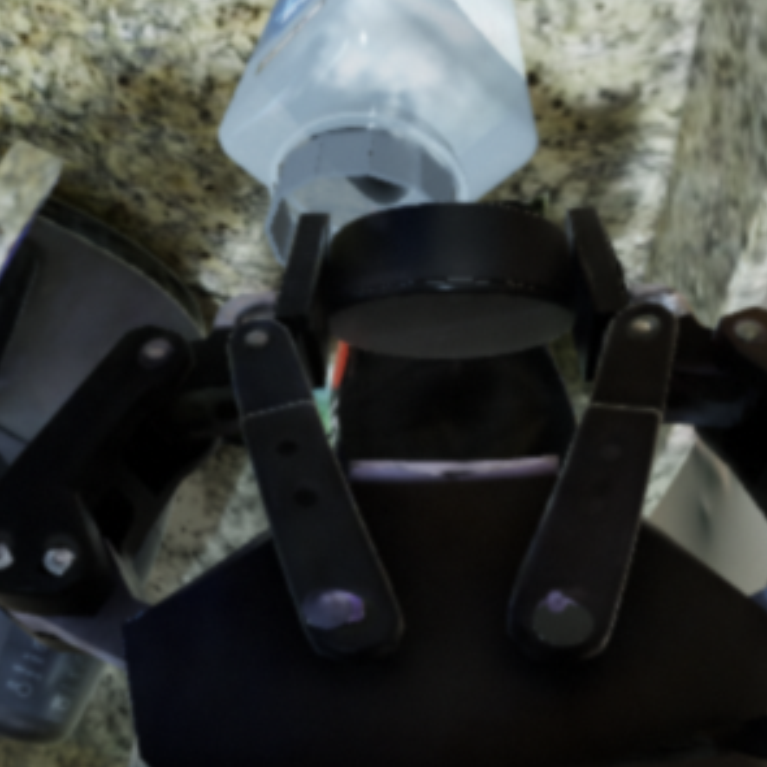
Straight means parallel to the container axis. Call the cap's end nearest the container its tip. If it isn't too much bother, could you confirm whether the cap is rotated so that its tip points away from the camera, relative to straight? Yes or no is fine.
No
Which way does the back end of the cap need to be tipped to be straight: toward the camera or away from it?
The back end needs to be tipped toward the camera.
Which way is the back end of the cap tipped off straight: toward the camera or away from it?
The back end is tipped away from the camera.
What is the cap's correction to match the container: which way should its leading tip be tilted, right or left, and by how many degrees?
Right, 2 degrees
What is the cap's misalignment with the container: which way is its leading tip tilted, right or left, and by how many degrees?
Left, 2 degrees
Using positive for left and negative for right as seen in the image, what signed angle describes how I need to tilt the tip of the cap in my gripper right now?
-2°
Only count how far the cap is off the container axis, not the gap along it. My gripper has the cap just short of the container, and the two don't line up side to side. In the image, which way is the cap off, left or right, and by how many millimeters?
Right, 21 mm
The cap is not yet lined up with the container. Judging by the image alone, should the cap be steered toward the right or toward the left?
Toward the left
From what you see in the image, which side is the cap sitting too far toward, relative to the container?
The right
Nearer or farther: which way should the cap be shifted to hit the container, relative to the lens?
Farther
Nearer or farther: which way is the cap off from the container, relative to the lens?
Nearer
